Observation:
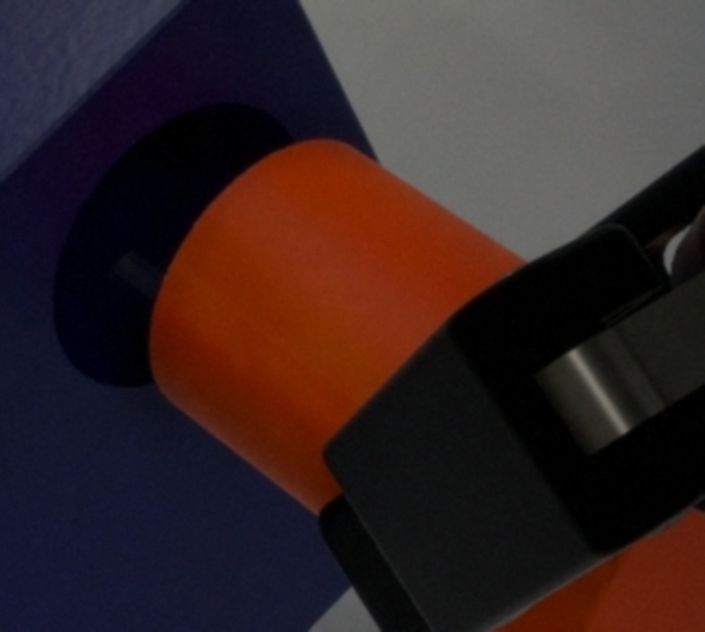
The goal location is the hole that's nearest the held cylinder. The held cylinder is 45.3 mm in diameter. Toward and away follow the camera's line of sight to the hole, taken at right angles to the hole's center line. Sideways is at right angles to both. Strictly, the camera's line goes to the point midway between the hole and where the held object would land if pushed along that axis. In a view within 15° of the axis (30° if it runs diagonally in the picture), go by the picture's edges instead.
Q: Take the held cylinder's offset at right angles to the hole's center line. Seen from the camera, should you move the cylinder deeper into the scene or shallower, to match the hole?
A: Shallower
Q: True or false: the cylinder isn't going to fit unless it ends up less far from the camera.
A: True
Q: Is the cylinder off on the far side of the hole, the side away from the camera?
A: Yes
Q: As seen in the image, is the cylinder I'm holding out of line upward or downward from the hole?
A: upward
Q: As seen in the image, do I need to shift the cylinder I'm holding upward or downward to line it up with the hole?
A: downward
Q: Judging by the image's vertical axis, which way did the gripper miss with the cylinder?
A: Up
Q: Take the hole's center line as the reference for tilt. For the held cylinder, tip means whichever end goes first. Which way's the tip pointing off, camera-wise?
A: Toward the camera.
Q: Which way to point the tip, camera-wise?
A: Away from the camera.
